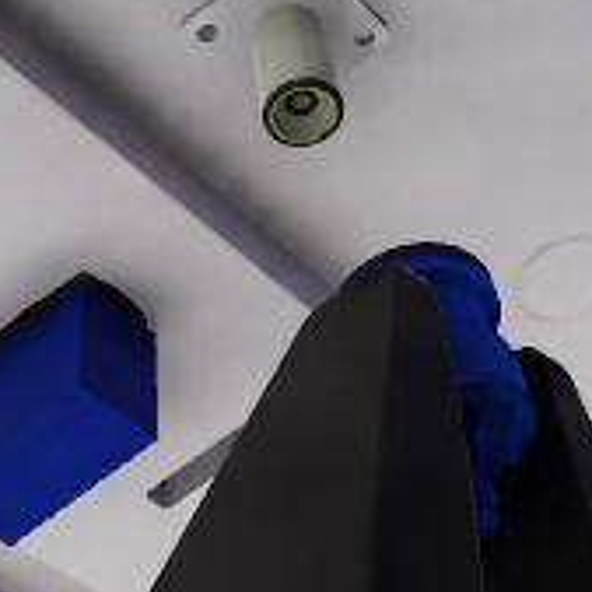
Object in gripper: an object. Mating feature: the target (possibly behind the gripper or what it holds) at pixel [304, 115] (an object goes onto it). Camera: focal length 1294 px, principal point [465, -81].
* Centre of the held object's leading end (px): [411, 302]
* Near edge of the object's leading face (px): [397, 240]
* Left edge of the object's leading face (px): [328, 327]
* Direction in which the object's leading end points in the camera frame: [-0.25, -0.46, 0.85]
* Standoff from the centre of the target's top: 26 mm
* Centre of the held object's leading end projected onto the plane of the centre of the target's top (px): [363, 125]
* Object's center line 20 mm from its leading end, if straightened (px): [463, 498]

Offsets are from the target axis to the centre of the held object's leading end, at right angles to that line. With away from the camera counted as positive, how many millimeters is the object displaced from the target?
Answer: 3 mm

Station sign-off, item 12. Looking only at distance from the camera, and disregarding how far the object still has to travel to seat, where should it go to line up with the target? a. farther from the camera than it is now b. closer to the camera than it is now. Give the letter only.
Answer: b
